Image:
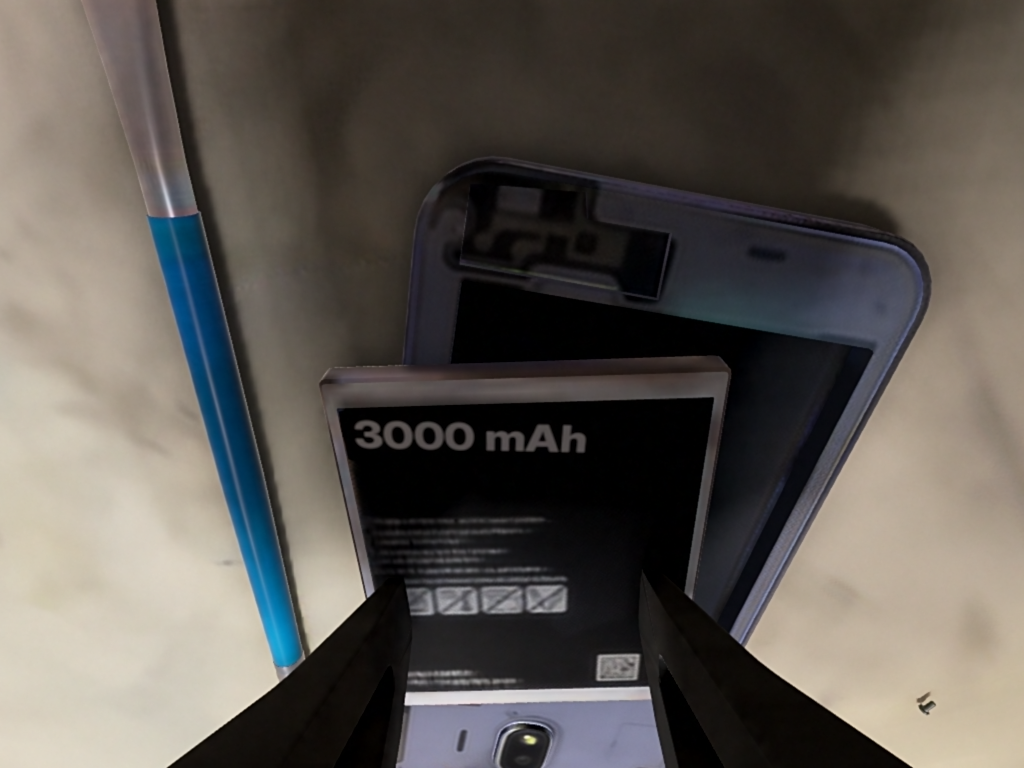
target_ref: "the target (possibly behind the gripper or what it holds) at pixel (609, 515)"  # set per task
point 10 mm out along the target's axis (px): (618, 555)
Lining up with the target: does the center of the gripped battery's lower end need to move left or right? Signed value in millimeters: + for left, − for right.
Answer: -16
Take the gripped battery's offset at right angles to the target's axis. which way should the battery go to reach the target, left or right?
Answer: right
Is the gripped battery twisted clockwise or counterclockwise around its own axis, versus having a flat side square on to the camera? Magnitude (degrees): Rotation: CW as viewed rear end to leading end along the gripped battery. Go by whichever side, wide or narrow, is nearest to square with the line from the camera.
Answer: 0°
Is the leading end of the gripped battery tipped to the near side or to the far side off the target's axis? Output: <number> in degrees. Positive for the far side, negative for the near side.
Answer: 0
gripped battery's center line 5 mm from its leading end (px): (528, 568)
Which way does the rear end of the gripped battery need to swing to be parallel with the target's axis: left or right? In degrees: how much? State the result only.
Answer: 0°
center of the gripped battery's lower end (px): (528, 549)
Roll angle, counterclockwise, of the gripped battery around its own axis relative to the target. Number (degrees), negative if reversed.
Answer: +12
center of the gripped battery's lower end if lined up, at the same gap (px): (609, 517)
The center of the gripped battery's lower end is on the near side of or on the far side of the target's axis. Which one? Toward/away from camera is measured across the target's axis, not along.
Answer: far side
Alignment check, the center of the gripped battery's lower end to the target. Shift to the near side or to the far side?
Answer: near side
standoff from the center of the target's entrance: 0 mm
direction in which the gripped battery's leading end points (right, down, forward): [0.00, -0.46, 0.89]
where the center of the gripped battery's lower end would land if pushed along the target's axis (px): (528, 547)
